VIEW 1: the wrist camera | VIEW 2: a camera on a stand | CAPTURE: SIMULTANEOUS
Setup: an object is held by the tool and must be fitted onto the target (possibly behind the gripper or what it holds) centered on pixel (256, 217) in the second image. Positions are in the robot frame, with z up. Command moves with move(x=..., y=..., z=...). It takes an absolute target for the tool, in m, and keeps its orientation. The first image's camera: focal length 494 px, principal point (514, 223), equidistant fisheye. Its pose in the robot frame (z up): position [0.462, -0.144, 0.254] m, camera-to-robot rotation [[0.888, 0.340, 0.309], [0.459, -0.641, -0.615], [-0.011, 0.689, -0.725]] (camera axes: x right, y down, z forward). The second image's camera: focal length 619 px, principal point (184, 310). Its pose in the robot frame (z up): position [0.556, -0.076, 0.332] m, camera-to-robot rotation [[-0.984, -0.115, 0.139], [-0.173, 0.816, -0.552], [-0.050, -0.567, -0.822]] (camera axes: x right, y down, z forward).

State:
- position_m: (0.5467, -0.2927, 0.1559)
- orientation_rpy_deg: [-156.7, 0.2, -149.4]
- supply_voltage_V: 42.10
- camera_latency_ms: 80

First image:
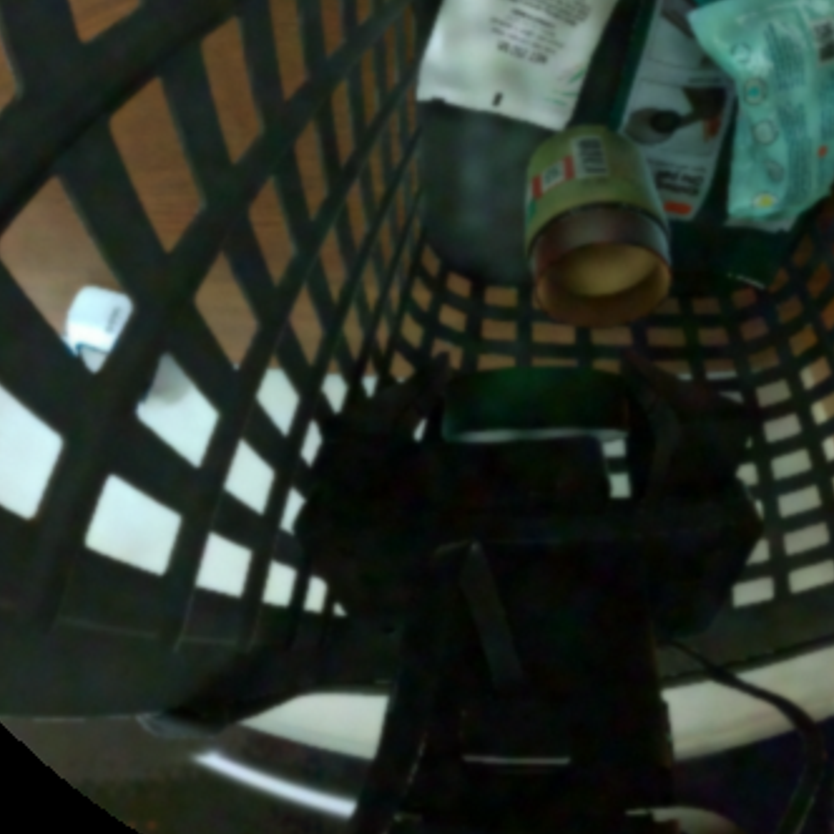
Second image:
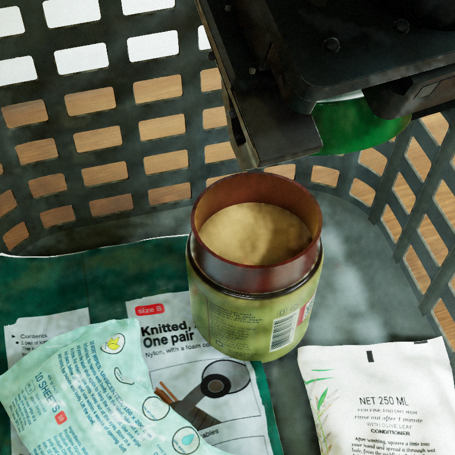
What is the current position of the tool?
(0.5467, -0.2927, 0.1559)

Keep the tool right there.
move(x=0.5467, y=-0.2927, z=0.1559)

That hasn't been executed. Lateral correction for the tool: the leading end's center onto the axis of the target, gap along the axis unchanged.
move(x=0.5706, y=-0.2746, z=0.1559)

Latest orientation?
[-156.7, 0.2, -149.4]
